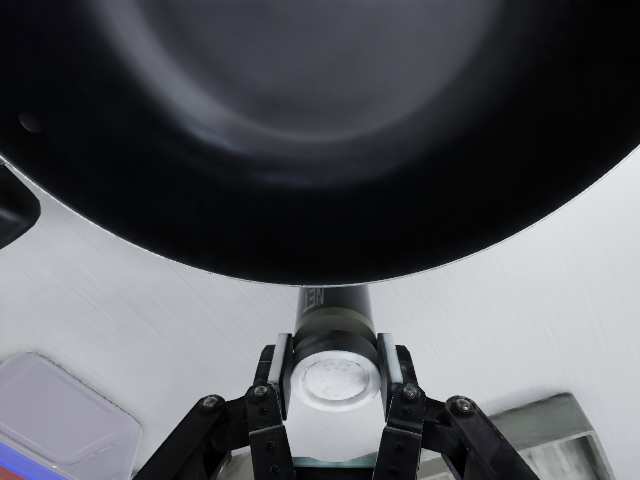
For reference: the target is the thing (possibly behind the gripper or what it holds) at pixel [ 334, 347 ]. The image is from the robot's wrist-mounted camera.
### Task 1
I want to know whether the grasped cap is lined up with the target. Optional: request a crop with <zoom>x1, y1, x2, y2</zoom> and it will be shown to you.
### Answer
<zoom>260, 270, 420, 430</zoom>
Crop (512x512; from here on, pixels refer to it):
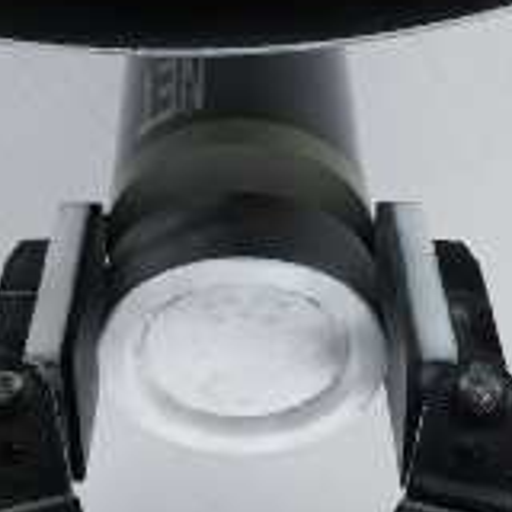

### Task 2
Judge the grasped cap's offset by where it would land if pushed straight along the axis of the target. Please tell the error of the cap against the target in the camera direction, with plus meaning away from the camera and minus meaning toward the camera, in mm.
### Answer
+3 mm

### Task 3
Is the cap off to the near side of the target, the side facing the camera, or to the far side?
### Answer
far

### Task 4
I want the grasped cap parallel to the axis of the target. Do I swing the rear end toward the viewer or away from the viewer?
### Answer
Toward

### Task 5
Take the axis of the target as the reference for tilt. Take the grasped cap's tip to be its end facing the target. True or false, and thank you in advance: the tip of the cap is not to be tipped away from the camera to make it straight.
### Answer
False
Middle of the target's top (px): (239,246)
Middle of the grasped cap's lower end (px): (239,291)
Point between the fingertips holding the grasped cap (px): (240,241)
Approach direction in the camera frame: [0.03, -0.51, 0.86]
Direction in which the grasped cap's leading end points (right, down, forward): [0.01, -0.54, 0.84]
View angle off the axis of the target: 46 deg
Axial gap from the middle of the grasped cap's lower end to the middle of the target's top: 6 mm
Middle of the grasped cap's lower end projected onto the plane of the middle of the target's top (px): (239,261)
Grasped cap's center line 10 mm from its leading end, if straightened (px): (240,346)
